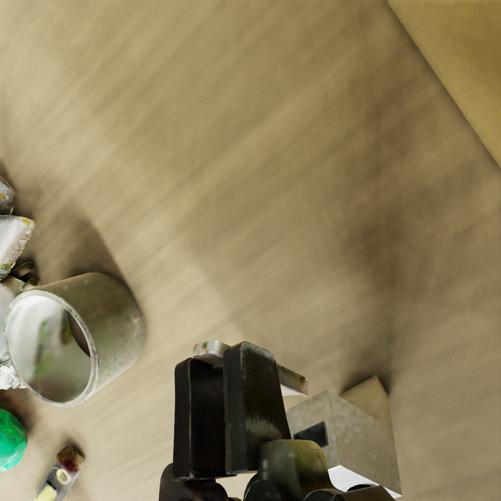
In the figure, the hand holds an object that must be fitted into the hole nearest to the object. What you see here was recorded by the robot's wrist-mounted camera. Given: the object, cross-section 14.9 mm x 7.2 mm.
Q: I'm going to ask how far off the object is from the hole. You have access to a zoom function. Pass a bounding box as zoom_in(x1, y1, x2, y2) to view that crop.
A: zoom_in(160, 290, 370, 500)
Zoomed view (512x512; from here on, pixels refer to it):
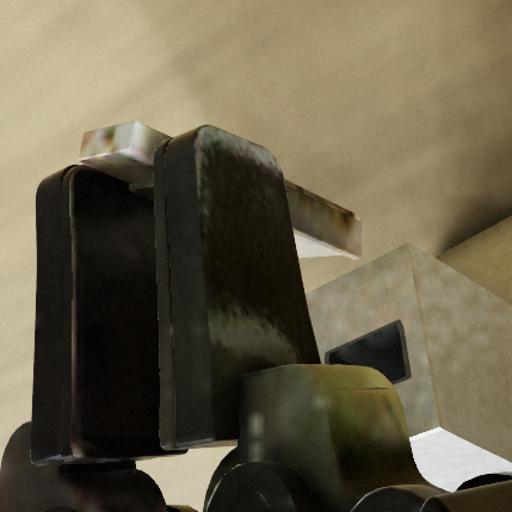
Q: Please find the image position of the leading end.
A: [327, 240]
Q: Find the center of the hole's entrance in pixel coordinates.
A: [365, 364]
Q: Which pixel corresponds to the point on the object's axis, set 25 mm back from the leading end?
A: [236, 199]
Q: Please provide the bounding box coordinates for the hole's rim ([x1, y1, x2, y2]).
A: [328, 324, 405, 399]
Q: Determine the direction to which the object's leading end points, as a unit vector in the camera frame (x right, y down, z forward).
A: [0.67, 0.50, 0.55]
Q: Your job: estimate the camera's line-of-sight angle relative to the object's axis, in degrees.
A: 38
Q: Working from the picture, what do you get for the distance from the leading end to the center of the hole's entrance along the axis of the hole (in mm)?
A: 11.0
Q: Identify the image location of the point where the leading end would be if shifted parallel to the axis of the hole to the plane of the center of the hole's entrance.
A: [368, 264]
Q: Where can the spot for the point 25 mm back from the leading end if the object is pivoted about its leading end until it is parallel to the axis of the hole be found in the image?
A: [226, 180]
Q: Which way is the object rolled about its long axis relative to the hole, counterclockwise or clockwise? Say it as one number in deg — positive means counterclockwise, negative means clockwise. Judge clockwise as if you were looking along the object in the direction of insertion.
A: -16
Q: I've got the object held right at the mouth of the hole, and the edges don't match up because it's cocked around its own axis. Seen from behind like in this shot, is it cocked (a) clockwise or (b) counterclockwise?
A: a
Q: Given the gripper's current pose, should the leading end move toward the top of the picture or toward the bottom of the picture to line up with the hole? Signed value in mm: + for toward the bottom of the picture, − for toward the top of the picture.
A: 14.9
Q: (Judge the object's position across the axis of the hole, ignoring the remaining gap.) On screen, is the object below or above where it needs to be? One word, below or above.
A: above
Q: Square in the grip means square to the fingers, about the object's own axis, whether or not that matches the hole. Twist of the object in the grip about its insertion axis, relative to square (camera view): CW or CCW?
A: CW
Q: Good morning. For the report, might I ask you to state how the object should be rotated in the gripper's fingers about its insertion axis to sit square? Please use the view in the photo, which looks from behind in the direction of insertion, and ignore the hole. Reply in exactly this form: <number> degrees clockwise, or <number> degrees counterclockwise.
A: 15 degrees counterclockwise
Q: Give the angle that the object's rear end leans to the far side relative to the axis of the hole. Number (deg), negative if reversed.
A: -10
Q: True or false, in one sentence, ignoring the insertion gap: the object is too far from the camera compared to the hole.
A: True, it is too far from the camera.
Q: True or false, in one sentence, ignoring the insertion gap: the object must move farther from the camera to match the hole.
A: False, it must not move farther from the camera.
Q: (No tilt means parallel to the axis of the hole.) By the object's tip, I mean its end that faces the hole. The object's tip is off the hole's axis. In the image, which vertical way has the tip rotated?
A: Up
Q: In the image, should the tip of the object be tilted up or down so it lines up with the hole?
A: down
